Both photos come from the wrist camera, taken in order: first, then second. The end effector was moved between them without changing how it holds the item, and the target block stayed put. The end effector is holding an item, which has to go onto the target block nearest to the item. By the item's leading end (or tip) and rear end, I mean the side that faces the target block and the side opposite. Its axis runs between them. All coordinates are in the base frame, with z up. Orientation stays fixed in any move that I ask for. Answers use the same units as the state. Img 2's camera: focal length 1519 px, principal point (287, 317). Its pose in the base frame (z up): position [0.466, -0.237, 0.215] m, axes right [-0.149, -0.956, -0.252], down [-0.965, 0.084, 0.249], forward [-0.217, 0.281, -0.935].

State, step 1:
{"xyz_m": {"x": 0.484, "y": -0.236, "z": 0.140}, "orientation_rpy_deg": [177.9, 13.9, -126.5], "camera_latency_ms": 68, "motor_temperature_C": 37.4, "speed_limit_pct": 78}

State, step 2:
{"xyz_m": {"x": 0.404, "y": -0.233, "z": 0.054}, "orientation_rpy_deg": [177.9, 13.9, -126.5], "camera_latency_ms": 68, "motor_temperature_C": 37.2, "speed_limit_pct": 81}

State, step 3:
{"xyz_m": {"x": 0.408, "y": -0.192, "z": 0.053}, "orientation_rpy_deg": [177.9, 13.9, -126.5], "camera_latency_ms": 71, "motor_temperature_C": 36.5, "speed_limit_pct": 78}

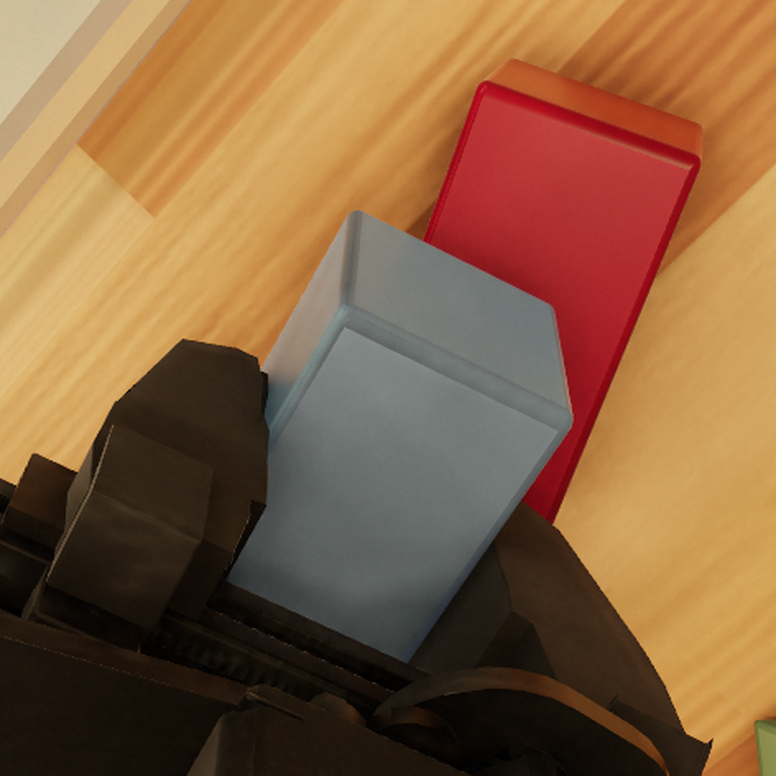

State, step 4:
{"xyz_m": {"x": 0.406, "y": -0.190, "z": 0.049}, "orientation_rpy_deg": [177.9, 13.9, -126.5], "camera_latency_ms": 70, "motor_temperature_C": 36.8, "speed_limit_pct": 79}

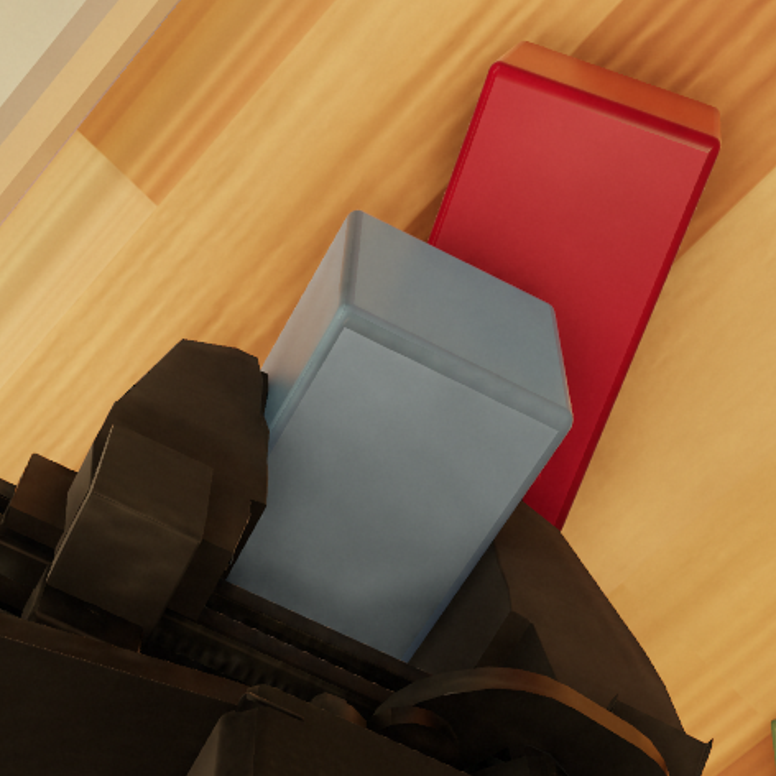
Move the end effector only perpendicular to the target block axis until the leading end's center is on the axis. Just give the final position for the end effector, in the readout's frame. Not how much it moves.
{"x": 0.417, "y": -0.213, "z": 0.049}
